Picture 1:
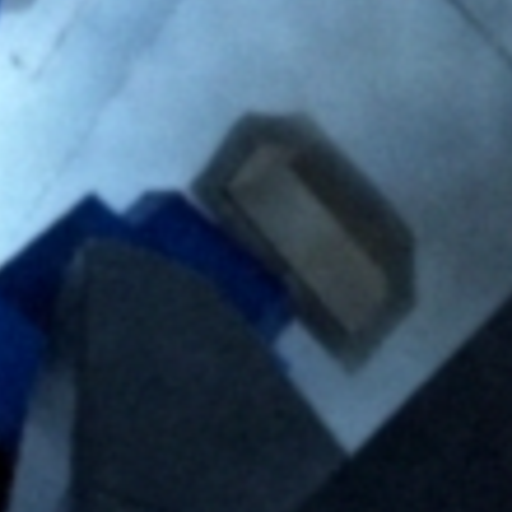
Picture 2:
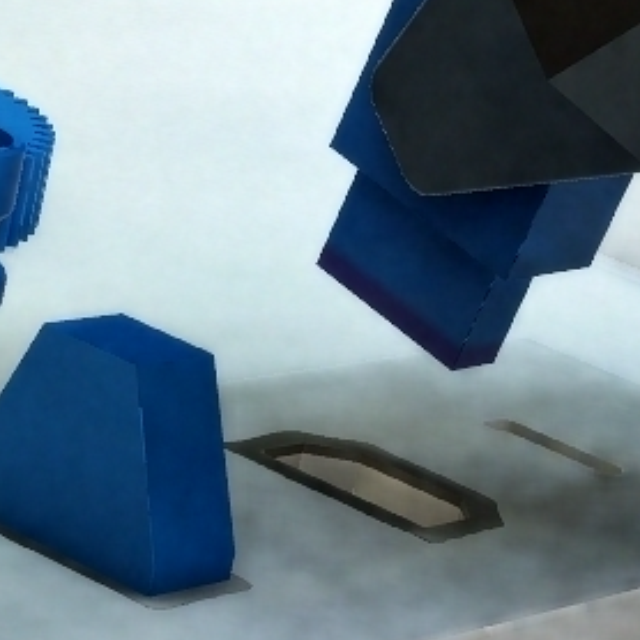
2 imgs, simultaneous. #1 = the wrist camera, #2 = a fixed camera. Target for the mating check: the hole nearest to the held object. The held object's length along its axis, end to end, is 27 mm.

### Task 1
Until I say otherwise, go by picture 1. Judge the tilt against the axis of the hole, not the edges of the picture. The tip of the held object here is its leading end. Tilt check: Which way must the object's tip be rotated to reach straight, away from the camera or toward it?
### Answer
The tip must be rotated 4° toward the camera.

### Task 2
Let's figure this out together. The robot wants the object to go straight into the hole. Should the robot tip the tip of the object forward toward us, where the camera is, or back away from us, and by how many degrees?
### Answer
Forward toward us, 4 degrees.

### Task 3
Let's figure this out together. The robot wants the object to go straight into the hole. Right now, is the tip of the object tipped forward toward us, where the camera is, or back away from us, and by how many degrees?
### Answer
Back away from us, 4 degrees.

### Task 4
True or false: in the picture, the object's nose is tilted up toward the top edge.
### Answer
True

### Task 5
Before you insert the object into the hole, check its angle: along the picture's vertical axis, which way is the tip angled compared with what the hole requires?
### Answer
Up
